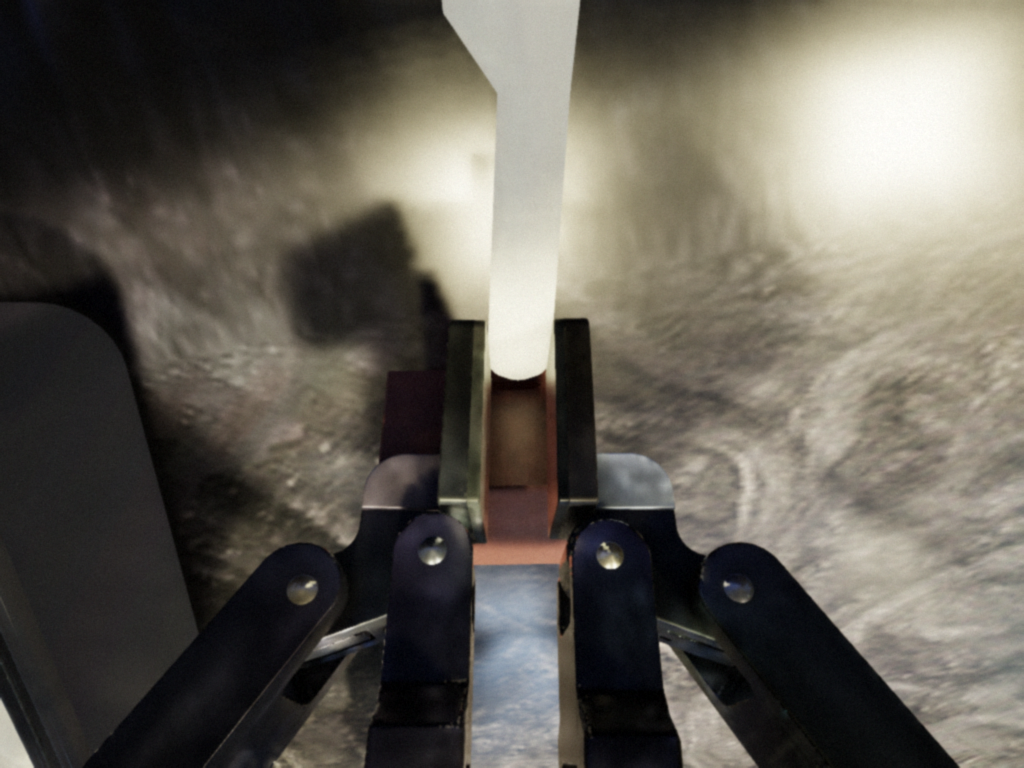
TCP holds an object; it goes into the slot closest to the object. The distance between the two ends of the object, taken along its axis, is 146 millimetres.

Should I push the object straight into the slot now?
No. Shift the object 2.0 mm to the left and 0.7 mm further from the camera. Then push it straight in.

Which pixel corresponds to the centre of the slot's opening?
[509, 386]

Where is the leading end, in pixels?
[519, 377]

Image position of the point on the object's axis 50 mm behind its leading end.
[520, 202]

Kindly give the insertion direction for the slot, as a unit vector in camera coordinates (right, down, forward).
[0.01, 0.51, 0.86]

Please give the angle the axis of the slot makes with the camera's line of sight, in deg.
31 degrees

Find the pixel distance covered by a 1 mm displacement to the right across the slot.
4.6

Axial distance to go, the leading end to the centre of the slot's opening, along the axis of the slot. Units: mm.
4.9 mm

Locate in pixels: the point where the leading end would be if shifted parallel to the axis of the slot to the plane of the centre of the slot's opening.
[519, 388]

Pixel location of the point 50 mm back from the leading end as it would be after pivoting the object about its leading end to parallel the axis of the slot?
[519, 199]
